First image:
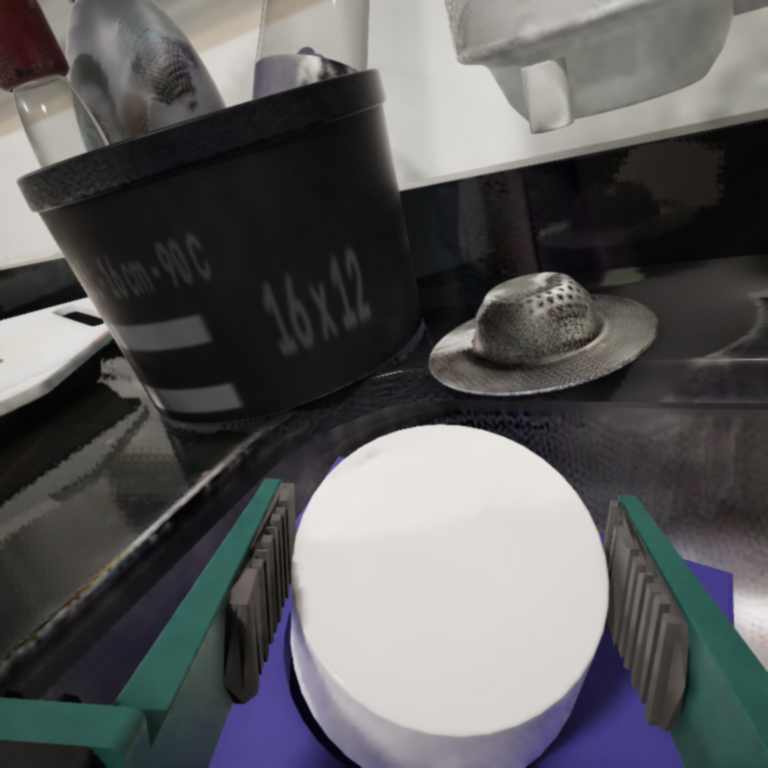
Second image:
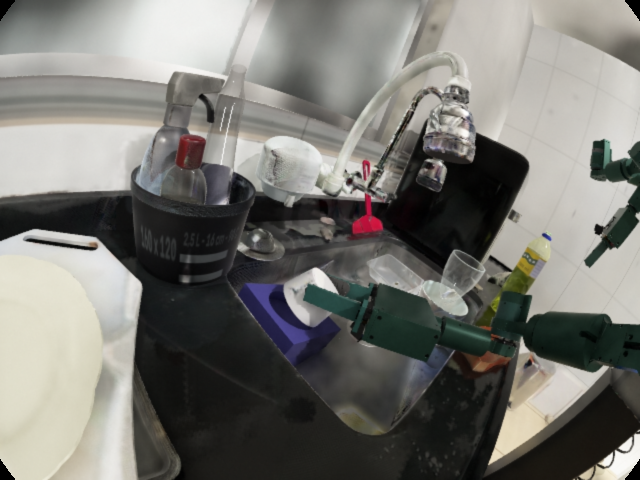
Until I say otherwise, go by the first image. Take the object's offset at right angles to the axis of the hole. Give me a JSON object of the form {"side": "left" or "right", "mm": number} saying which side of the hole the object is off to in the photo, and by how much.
{"side": "right", "mm": 3}
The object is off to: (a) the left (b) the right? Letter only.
b
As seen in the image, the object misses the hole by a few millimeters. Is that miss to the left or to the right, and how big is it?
To the right, 3 mm
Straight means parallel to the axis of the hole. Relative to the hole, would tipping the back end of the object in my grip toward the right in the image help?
No
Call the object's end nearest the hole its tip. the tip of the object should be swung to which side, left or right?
right
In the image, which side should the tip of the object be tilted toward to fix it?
Right
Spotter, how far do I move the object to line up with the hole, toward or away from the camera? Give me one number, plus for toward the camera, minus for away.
-5 mm
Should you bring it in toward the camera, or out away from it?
Out away from it
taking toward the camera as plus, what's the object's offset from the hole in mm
+5 mm
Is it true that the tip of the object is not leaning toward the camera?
Yes
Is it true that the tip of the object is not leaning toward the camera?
Yes
